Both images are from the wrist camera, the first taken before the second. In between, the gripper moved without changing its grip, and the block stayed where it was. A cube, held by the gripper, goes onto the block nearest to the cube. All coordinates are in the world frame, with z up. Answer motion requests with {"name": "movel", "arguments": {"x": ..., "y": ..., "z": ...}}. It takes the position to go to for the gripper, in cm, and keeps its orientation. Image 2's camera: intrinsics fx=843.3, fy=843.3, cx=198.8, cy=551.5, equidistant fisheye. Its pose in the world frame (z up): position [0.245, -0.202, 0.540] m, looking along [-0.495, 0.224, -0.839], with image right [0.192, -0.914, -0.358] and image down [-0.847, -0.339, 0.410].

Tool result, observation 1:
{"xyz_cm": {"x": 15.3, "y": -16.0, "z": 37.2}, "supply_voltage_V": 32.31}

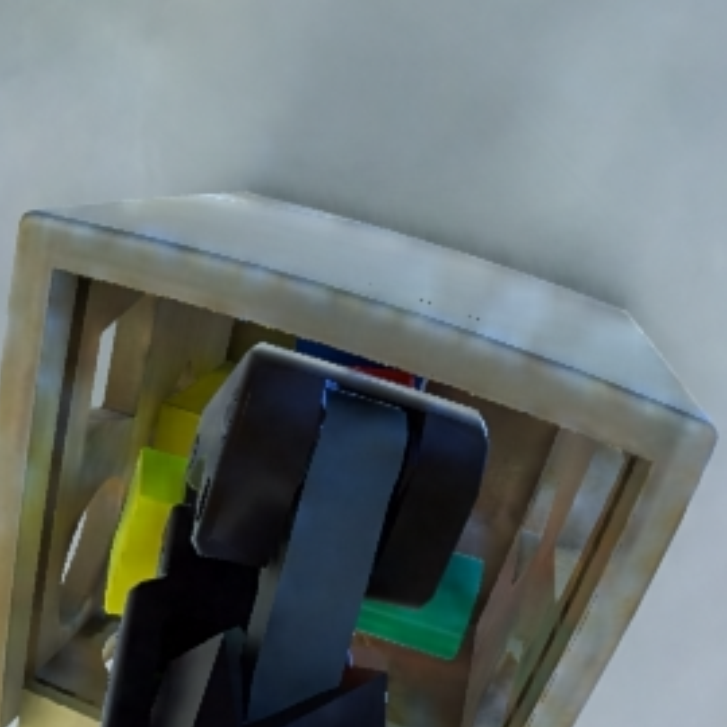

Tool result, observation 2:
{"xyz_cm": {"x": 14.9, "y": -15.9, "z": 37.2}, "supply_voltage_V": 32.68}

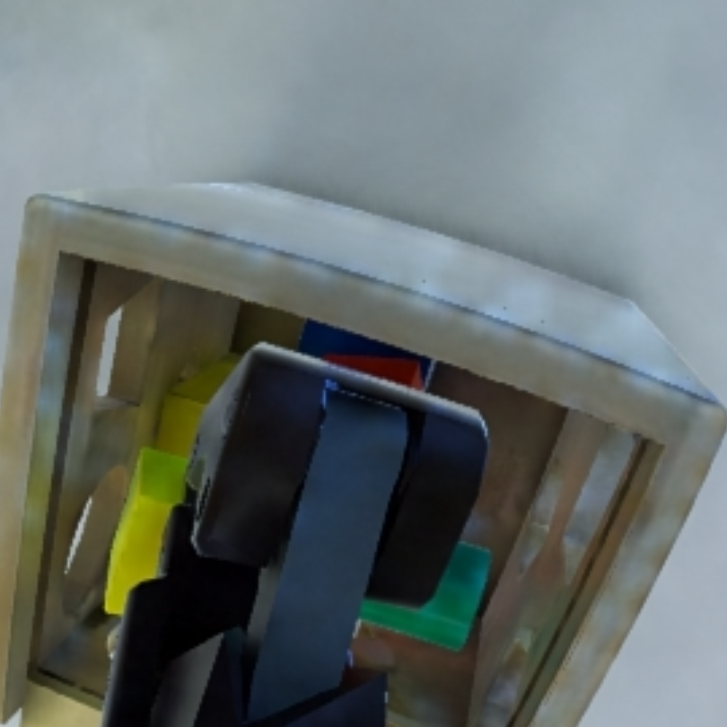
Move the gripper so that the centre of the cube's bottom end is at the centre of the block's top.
{"name": "movel", "arguments": {"x": 14.7, "y": -14.6, "z": 32.5}}
